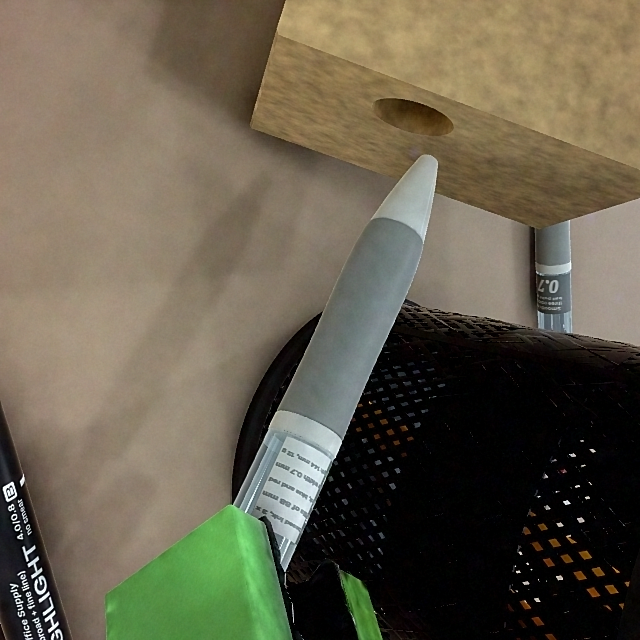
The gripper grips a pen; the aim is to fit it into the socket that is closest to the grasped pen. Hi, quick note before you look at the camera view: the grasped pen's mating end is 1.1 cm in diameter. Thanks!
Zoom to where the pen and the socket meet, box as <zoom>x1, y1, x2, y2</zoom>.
<zoom>260, 10, 640, 390</zoom>
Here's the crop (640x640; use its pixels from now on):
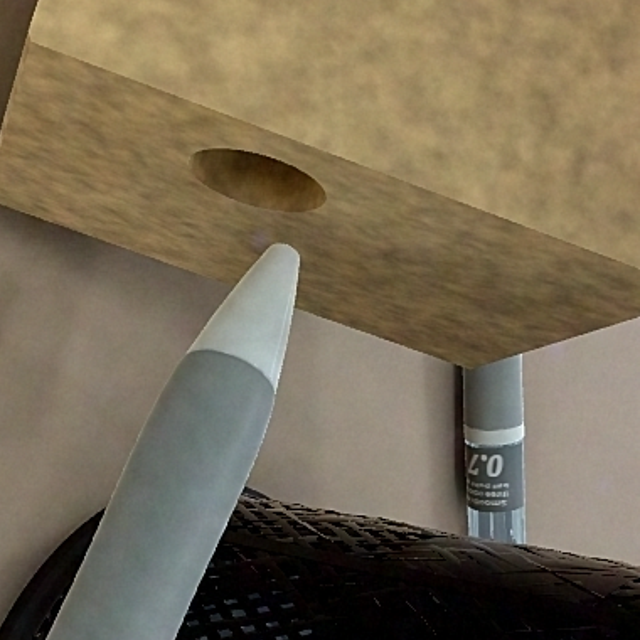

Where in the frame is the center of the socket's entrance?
[256, 181]

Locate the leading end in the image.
[284, 253]

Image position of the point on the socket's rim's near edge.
[262, 154]

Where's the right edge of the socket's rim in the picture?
[325, 200]

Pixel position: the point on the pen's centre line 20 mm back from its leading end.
[210, 416]

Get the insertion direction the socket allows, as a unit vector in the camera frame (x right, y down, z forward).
[0.29, -0.95, 0.07]

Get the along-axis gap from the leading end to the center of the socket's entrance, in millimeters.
5.2 mm

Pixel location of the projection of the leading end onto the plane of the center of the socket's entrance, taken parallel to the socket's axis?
[299, 205]

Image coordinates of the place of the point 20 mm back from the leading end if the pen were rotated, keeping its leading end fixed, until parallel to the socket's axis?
[228, 441]

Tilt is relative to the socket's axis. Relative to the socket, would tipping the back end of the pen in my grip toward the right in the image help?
Yes

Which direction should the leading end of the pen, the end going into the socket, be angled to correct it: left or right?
left

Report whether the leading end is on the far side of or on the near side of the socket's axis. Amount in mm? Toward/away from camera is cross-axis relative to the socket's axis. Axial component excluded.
Far side, 3.2 mm

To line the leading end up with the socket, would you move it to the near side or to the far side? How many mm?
Near side, 3.2 mm

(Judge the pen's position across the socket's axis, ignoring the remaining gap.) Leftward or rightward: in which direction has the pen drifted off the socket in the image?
Rightward

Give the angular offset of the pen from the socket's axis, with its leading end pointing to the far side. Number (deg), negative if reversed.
16.5

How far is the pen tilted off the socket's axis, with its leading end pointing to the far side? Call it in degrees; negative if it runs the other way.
16.5
